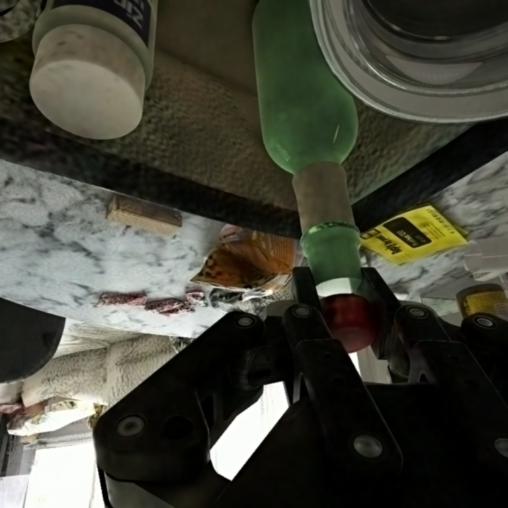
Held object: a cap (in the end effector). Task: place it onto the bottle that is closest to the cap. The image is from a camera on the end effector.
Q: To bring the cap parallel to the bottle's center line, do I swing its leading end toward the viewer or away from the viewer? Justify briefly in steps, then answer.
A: If it were straight, the cap would be seen about 73° from end-on
It's seen about 58° from end-on
Its tail end leans 73 - 58 = 15° toward the viewer, so its leading end points away from the viewer
Answer: Toward
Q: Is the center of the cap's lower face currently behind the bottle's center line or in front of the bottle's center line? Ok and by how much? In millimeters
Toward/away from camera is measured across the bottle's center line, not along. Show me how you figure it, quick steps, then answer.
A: Leading end at (338, 310), bottle at (338, 287)
Gap along the axis ≈ 12.4 mm
Pushed straight on, it lands at (333, 280)
Its miss has a component of 7.5 px toward the viewer
Scale that way ≈ 0.86 px/mm
Offset = 7.5 / 0.86 = 8.7 mm
Answer: 8.7 mm in front
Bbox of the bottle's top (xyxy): [312, 277, 364, 296]
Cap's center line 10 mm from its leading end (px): (342, 333)
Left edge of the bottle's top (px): (312, 291)
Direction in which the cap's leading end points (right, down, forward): [-0.01, -0.76, 0.65]
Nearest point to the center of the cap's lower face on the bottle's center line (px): (343, 316)
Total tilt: 15 degrees
